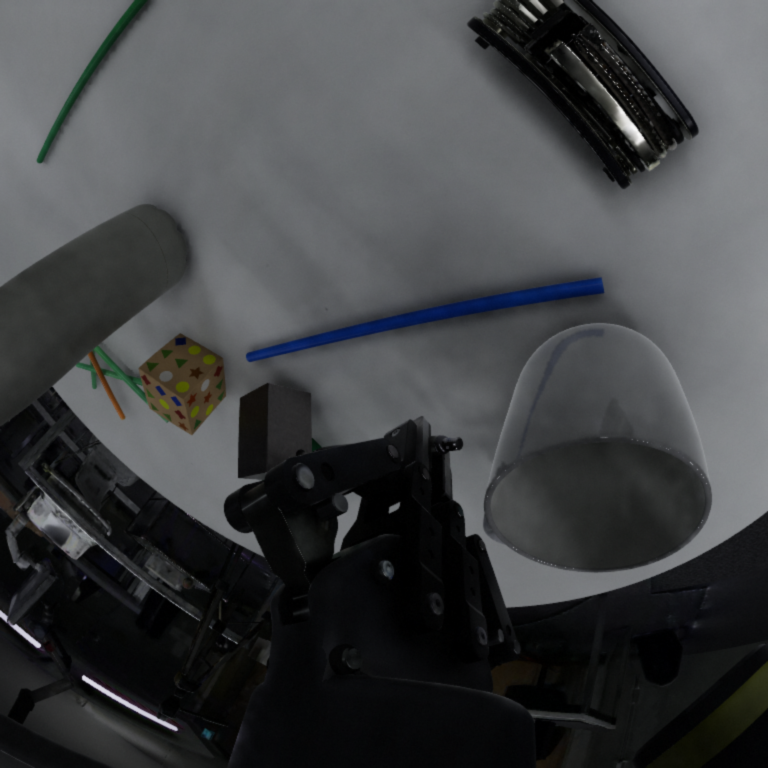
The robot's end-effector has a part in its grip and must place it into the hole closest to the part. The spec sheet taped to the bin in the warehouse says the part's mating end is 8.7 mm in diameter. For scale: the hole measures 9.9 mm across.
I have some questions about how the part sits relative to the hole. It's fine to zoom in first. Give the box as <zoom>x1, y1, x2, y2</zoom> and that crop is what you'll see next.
<zoom>260, 410, 360, 510</zoom>
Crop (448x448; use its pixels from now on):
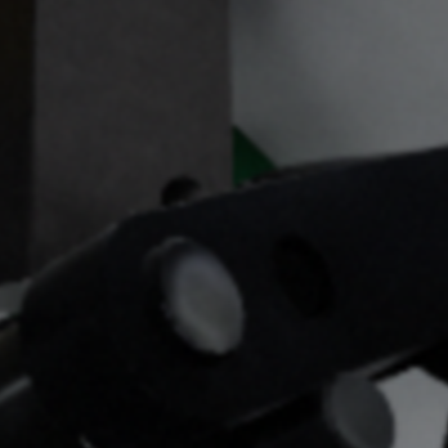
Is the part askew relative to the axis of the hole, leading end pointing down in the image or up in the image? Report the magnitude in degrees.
Can't tell exactly from this view: somewhere between 22 degrees up and 11 degrees down. A closer look or another angle would help.
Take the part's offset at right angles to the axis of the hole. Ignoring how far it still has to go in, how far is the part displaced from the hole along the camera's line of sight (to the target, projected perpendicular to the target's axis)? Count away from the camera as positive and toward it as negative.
+2.0 mm
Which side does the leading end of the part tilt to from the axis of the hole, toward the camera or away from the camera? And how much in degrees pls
Unclear from this view: probably between 15 degrees toward and 18 degrees away. I'd look again from closer, or from another side.
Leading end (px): (243, 191)
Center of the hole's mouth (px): (185, 206)
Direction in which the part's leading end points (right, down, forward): [-0.59, 0.17, 0.79]
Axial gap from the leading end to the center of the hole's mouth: 12.9 mm
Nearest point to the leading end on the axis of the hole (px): (234, 195)
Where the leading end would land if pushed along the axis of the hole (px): (195, 203)
